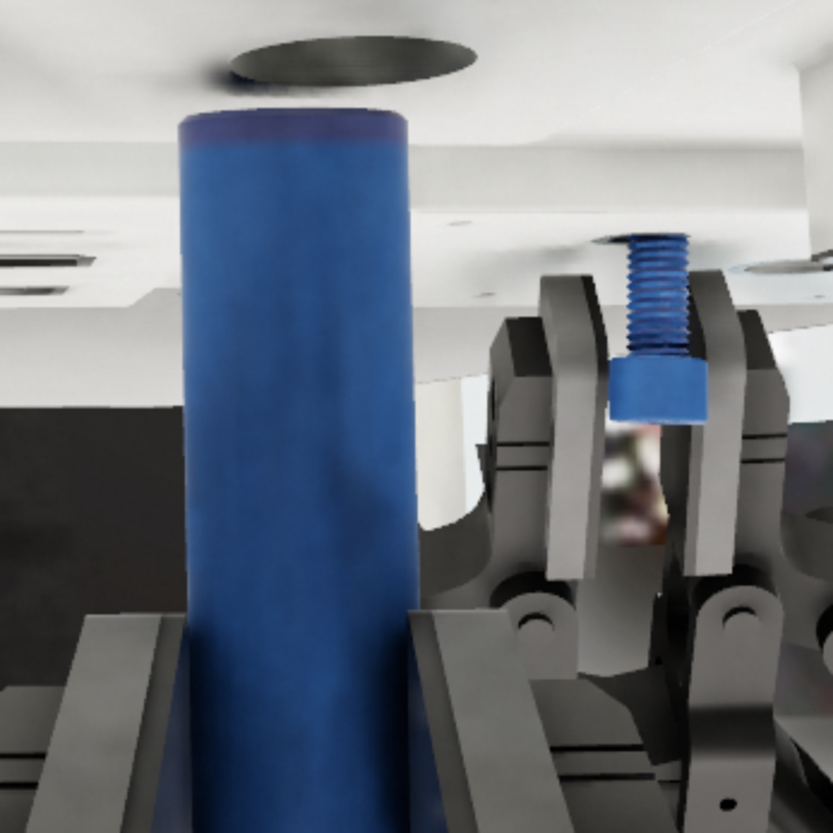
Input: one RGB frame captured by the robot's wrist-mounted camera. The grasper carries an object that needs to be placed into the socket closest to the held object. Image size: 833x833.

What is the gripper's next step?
Swing the object's rear end 6° towards the camera, pivoting on its leading end. Shift the object 4.3 mm right and 3.1 mm towards the camera. Then guide it straight in.

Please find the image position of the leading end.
(292, 115)

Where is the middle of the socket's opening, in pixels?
(353, 64)

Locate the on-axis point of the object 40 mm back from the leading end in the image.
(303, 696)

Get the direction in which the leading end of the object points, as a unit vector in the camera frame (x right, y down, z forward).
[-0.02, -1.00, 0.05]

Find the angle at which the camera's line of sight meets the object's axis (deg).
86°

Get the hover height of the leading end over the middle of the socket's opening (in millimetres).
2.9 mm

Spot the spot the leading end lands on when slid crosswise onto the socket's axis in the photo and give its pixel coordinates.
(355, 105)

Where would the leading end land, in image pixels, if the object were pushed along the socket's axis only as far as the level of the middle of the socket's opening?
(291, 75)

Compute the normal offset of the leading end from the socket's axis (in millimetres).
5.3 mm

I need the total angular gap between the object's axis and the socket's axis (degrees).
6°
